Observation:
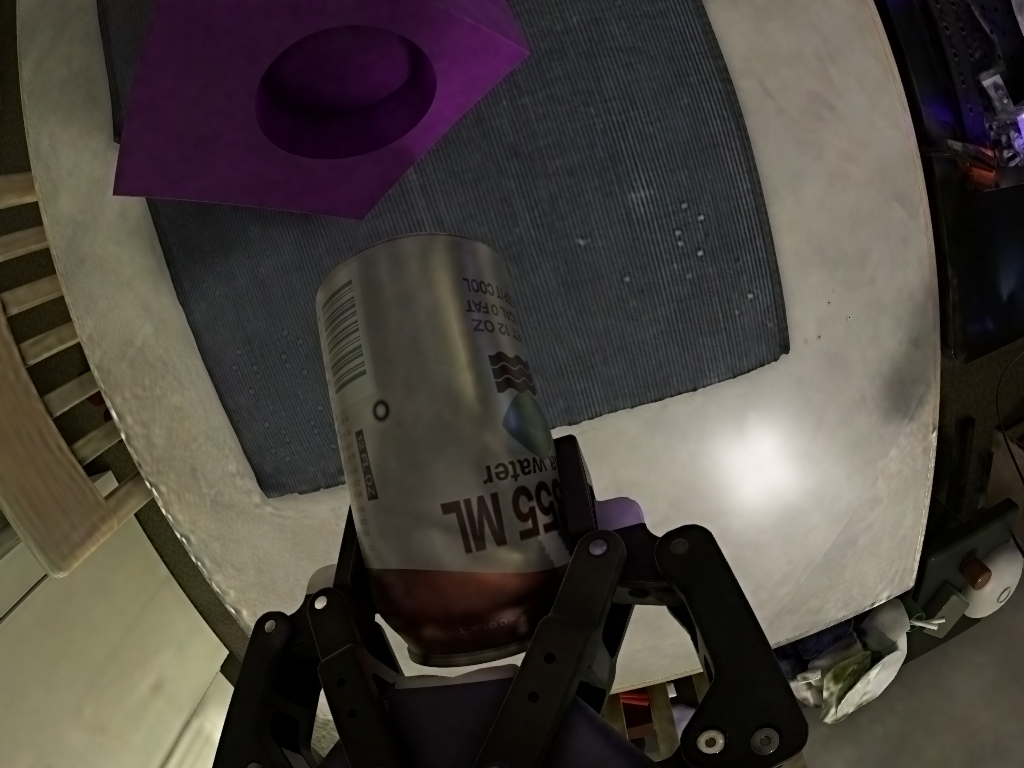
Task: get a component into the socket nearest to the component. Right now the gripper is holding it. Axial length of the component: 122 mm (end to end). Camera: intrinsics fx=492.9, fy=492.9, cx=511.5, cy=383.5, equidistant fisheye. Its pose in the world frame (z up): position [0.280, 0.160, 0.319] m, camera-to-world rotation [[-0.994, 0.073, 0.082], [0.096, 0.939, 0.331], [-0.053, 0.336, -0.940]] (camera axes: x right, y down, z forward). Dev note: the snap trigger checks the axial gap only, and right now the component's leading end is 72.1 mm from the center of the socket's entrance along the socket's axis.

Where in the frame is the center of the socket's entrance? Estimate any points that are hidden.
(344, 99)

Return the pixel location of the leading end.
(407, 274)

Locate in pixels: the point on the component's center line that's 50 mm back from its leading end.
(437, 411)

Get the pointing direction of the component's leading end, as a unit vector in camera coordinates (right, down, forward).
[-0.26, -0.93, 0.24]

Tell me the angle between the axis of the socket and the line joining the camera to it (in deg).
43.2°

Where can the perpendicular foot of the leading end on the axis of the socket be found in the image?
(368, 257)

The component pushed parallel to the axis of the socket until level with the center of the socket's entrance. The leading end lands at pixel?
(377, 124)

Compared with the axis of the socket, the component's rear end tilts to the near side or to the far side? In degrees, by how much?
near side, 3.8°

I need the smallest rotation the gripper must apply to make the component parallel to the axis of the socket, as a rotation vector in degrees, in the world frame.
[-4, -1, -1]

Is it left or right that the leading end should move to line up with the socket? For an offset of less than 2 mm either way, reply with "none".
left

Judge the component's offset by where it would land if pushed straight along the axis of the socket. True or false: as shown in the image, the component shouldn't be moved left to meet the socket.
False

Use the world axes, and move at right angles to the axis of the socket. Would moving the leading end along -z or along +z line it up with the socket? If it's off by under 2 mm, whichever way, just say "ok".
+z

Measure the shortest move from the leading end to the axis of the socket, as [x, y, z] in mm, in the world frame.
[6.6, -8.7, 18.6]

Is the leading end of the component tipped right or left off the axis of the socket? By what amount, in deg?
right, 0.7°

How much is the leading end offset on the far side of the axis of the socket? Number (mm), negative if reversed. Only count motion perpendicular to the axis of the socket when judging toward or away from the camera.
18

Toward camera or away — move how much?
18 mm toward the camera.

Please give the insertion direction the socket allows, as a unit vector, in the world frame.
[0.21, -0.86, -0.47]
